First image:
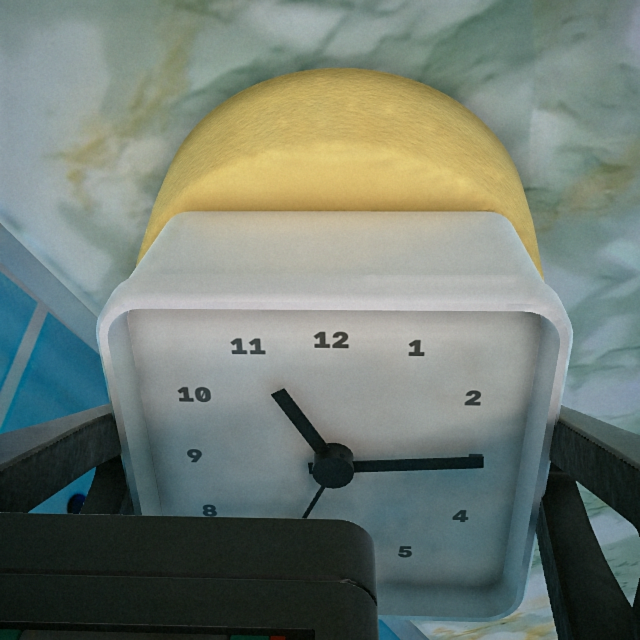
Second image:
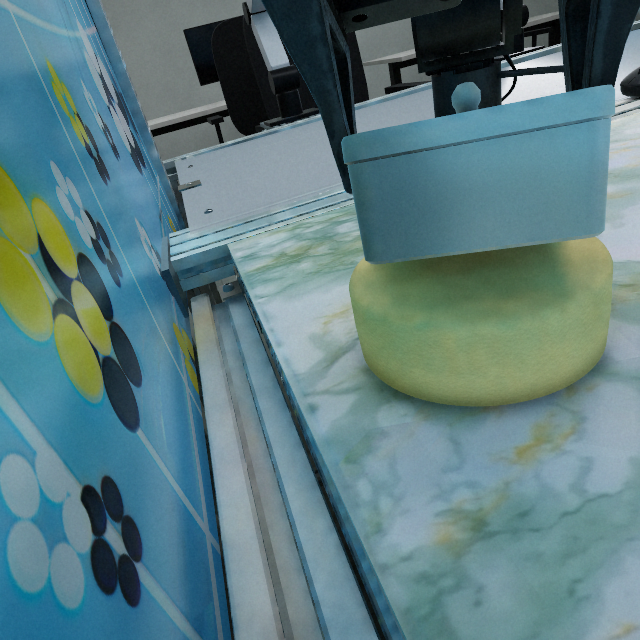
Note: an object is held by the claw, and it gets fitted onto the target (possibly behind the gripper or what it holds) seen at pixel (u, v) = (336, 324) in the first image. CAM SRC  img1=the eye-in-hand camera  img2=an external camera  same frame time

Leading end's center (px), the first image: [338, 357]
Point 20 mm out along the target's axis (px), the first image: [333, 385]
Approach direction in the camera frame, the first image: [0.06, -0.70, 0.71]
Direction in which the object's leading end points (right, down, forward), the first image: [0.05, -0.52, 0.86]
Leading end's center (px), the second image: [469, 235]
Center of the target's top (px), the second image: [468, 259]
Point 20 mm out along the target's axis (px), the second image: [465, 212]
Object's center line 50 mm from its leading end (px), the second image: [459, 101]
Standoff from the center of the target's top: 10.5 mm
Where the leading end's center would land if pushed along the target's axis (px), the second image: [471, 259]
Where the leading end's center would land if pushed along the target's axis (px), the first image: [340, 326]
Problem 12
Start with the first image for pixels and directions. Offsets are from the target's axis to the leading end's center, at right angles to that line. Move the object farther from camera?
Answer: No
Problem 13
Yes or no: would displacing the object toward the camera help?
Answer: Yes
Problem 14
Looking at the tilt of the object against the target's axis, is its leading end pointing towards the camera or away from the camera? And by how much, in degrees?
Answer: Away, 13.5°
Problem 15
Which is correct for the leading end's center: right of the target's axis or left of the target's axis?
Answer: Right
